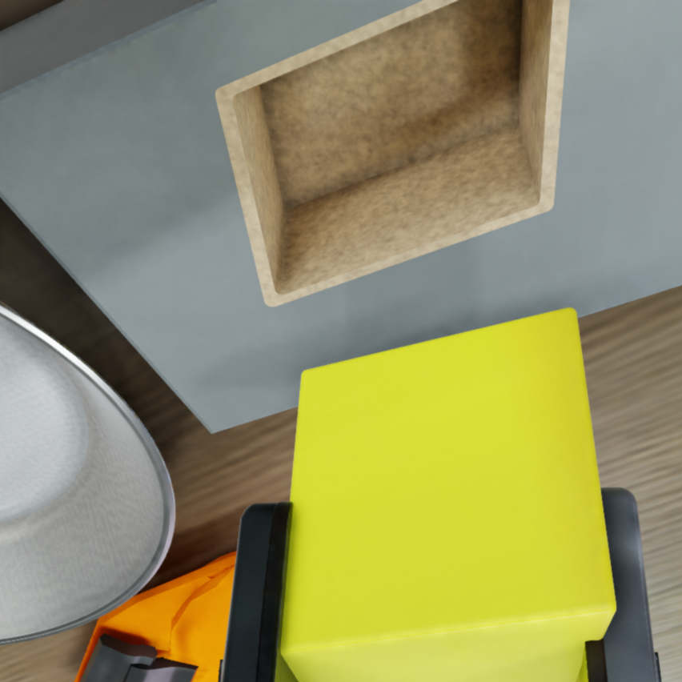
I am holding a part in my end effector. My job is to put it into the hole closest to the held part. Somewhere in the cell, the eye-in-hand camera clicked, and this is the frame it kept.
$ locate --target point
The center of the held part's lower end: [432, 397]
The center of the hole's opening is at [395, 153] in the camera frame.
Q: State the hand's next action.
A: Tilt the part's back end 4° to the right and 9° nearer to the camera, pivoting on its leading end. Shift the part 2.4 mm to the left and 27.8 mm nearer to the camera. Then guide it straight in.
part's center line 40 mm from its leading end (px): [436, 670]
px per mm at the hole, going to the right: 7.2
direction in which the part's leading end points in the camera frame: [0.00, -0.83, 0.55]
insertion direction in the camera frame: [-0.05, -0.74, 0.67]
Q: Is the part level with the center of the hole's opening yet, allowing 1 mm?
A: no
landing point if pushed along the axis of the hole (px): [423, 303]
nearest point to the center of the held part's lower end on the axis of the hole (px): [401, 245]
